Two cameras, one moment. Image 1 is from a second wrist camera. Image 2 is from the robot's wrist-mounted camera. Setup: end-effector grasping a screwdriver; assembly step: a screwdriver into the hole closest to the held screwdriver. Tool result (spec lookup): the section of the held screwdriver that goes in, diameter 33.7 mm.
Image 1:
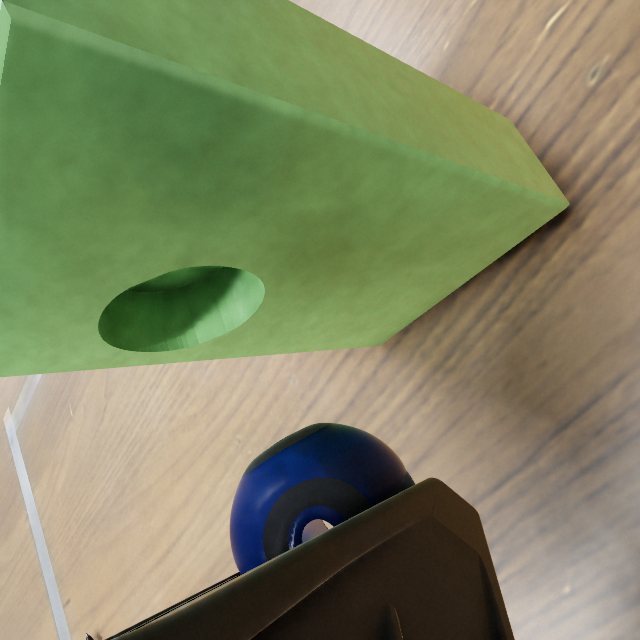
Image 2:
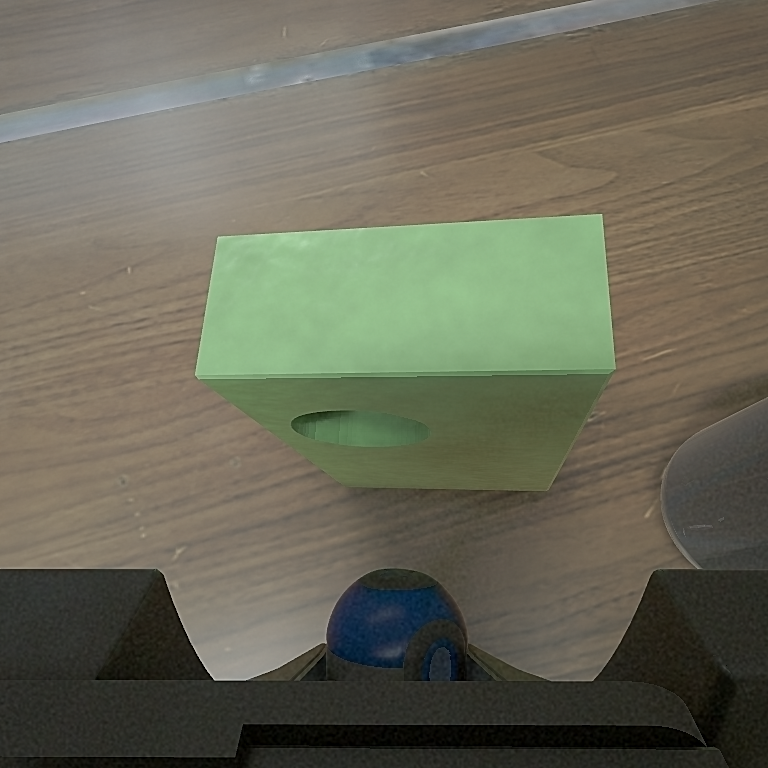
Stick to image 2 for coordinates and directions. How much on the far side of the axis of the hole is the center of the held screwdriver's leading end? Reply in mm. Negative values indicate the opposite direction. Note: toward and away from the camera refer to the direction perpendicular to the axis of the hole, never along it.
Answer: 3.7

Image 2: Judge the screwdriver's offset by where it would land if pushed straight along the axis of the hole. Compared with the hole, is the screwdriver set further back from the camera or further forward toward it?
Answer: Further back

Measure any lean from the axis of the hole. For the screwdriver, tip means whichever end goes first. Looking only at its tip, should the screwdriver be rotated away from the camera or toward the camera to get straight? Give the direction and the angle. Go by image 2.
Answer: Away from the camera, 14°

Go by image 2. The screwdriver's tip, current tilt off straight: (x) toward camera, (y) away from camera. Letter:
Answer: x

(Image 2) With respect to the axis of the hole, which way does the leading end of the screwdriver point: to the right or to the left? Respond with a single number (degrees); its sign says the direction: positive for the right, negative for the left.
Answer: -1

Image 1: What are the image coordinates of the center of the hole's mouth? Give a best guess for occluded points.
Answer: [186, 313]

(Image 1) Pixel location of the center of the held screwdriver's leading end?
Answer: [281, 439]

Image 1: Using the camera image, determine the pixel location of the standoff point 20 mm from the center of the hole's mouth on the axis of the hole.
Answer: [211, 398]

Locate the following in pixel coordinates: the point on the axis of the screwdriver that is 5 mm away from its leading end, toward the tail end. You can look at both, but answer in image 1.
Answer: [294, 463]

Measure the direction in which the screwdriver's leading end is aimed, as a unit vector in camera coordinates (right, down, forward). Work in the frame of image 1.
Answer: [-0.51, -0.84, 0.18]

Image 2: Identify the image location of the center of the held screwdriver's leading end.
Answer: [398, 572]

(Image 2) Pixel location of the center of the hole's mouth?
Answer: [360, 430]

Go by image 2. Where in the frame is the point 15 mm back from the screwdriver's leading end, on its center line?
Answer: [397, 636]

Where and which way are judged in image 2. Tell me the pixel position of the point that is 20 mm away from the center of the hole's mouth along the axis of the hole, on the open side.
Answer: [355, 510]

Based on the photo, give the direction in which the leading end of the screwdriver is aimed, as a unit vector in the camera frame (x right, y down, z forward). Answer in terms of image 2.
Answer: [0.03, -1.00, 0.09]

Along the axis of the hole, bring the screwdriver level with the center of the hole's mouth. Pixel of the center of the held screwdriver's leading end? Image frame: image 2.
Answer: [403, 436]

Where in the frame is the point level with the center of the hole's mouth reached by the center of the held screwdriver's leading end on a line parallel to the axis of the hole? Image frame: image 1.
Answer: [229, 288]
